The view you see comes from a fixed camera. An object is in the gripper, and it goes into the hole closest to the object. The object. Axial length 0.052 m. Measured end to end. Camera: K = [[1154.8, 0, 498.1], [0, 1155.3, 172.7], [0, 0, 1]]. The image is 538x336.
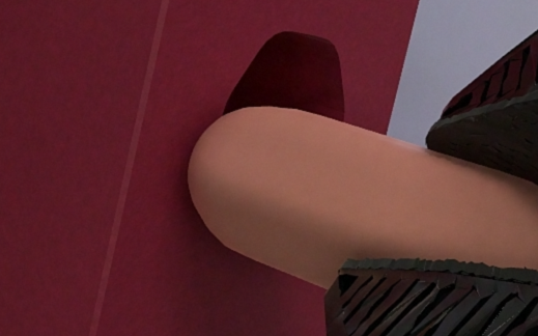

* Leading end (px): [223, 163]
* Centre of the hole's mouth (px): [287, 119]
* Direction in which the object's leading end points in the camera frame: [-0.83, -0.26, 0.49]
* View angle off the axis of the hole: 51°
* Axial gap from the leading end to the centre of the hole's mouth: 1 mm
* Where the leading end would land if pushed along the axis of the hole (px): [216, 161]
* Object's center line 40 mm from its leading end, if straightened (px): [469, 256]
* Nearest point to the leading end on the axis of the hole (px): [293, 121]

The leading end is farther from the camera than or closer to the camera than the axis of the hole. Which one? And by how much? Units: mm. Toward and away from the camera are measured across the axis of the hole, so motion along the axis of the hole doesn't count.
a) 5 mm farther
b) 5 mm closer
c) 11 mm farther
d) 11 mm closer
d

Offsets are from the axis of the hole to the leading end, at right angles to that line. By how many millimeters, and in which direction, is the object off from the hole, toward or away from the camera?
11 mm toward the camera

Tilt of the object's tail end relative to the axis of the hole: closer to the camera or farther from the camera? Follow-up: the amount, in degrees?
Closer, 1°

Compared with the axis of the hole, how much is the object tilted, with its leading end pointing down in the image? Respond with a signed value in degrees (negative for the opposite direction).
1

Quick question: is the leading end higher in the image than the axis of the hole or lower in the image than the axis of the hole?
Lower

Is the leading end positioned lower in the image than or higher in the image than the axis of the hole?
Lower
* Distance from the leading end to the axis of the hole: 14 mm
